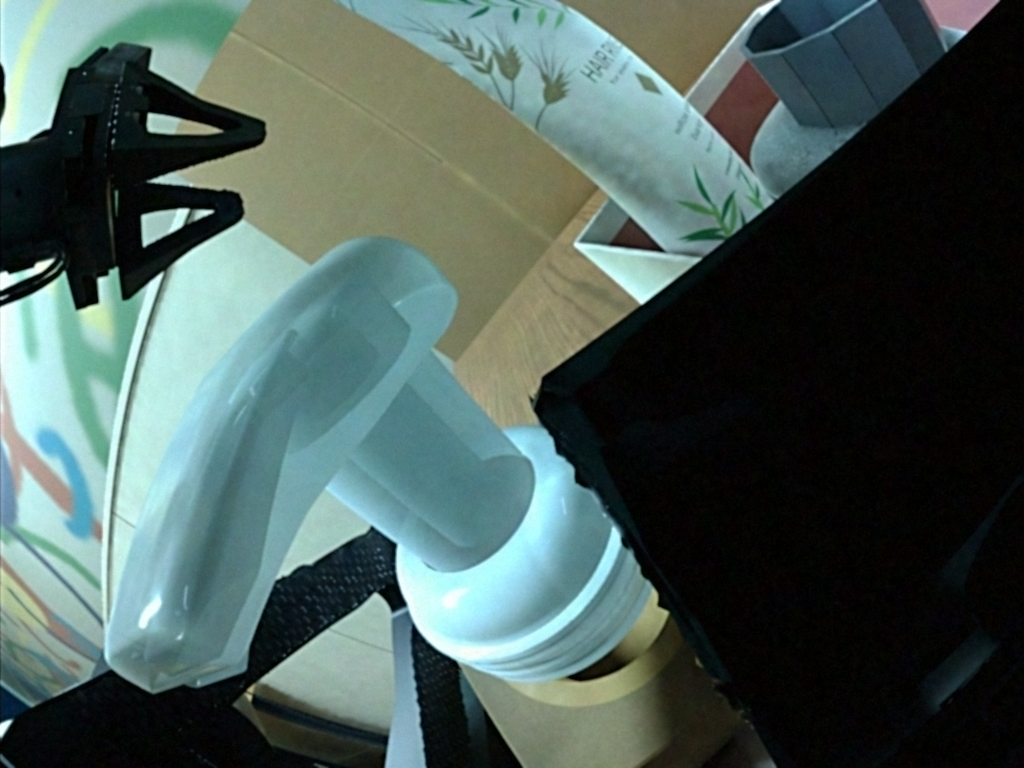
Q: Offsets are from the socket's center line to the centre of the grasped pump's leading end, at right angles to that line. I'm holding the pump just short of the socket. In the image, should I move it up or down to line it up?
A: up
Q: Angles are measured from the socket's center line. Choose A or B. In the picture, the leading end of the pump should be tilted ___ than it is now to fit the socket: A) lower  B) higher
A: B
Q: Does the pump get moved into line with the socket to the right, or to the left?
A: left
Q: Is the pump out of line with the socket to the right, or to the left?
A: right
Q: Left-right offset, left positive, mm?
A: -2 mm
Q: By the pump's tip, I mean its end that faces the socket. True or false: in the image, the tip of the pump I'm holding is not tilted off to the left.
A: True
